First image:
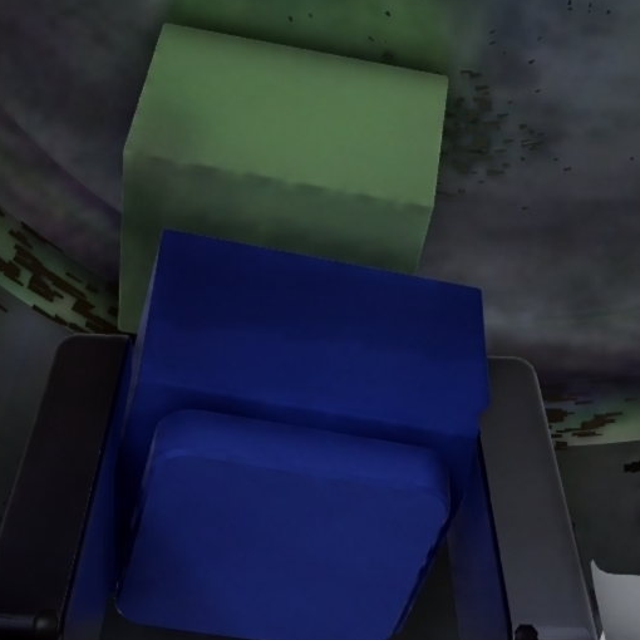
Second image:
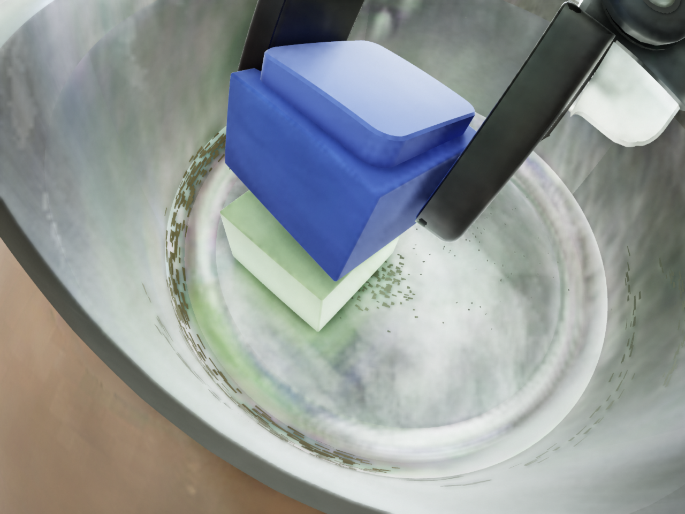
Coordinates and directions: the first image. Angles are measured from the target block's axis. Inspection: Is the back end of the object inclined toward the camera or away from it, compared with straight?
The back end is inclined 8° toward the camera.

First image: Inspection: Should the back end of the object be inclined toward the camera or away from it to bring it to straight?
The back end should be inclined 8° away from the camera.

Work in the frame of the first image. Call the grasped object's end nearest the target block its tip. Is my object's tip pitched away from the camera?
Yes.

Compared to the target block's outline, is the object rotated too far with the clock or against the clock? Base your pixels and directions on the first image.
with

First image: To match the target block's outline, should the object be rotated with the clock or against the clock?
against

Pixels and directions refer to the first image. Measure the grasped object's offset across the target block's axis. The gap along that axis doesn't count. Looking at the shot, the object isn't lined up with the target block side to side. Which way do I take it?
Left

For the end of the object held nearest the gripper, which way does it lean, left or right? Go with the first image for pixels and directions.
right

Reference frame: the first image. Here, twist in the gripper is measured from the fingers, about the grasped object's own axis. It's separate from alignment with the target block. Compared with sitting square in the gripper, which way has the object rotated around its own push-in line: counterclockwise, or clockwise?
It has rotated clockwise, by 10 degrees.

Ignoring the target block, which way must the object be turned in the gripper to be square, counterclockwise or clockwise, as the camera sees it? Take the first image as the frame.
It must be turned counterclockwise in the gripper.
